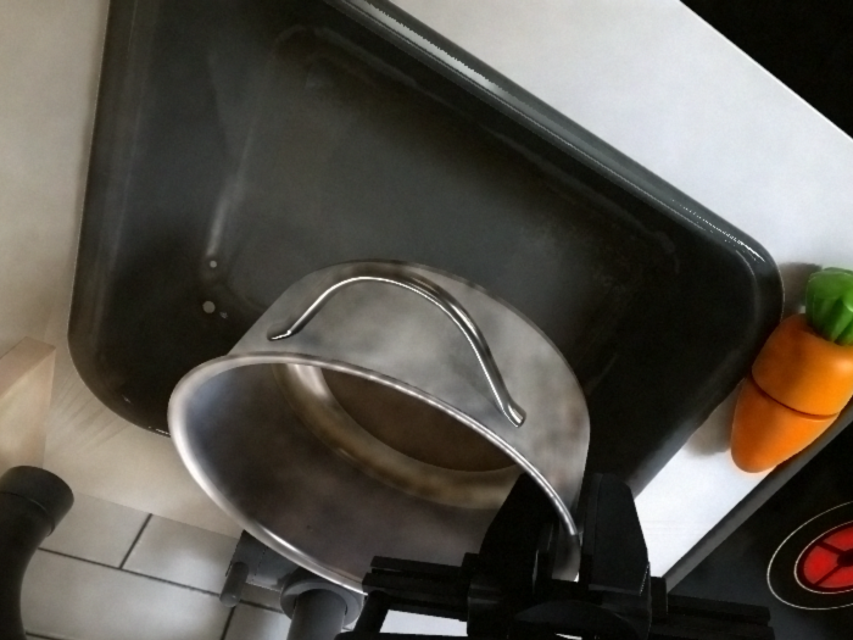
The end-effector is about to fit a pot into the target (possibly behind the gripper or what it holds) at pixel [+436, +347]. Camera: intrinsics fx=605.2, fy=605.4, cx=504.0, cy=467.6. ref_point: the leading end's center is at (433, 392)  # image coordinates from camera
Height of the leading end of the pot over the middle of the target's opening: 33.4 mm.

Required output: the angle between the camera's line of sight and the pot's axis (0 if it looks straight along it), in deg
50
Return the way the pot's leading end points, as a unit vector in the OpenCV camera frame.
[0.27, -0.77, 0.58]
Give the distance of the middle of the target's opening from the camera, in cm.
23.9 cm
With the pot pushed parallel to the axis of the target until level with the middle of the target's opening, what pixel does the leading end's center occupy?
(435, 345)
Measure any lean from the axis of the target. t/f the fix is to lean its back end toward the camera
true
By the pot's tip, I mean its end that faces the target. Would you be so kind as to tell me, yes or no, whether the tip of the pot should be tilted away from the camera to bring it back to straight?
Yes
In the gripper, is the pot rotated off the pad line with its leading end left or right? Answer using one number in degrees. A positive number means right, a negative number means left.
6
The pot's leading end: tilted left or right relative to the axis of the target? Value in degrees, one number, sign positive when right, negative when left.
18
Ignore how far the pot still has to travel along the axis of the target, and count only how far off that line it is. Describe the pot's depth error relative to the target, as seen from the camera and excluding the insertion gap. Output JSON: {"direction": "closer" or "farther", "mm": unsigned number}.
{"direction": "closer", "mm": 0.8}
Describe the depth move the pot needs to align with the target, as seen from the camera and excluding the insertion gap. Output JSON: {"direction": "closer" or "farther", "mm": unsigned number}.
{"direction": "farther", "mm": 0.8}
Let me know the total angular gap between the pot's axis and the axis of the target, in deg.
23
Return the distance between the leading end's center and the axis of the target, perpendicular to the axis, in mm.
1.0
